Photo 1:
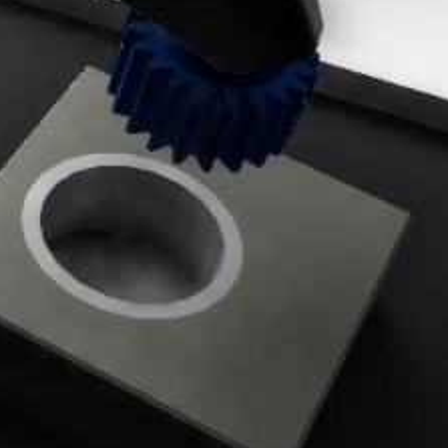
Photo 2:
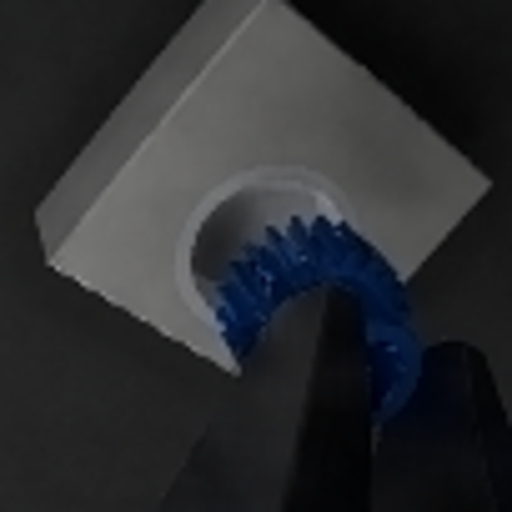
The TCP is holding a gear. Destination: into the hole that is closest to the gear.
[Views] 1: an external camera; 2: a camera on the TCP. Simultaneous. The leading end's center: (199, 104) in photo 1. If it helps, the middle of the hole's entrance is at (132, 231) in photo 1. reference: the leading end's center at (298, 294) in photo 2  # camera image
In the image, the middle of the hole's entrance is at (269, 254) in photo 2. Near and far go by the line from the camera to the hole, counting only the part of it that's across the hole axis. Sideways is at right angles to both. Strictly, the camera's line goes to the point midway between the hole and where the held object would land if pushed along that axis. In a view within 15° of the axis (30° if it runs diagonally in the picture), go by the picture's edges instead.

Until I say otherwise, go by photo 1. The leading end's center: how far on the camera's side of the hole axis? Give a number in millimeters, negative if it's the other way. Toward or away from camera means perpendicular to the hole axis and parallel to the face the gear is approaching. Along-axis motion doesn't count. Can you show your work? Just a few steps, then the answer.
Photo 1: leading end at (199, 104), hole at (132, 231)
Photo 2: leading end at (298, 294), hole at (269, 254)
Let g be the gap along the axis, d the offset away from photo 1's camera, and s the offset to the right in photo 1
s ≈ 2.9 mm
In photo 1 it looks 16.8 mm out along the axis: 0.71 g + 0.71 d - 0.01 s = 16.8
In photo 2 it looks 6.3 mm out along the axis: 0.55 g - 0.72 d - 0.43 s = 6.3
Solving: g = 19.4 mm, d = 4.3 mm
=> -4.3
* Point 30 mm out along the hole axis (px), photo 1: (189, 51)
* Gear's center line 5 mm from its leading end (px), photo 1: (211, 74)
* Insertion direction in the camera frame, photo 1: [-0.11, 0.74, 0.67]
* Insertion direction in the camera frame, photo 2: [-0.34, -0.49, 0.80]
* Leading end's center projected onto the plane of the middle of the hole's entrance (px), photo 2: (254, 227)
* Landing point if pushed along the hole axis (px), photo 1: (162, 216)
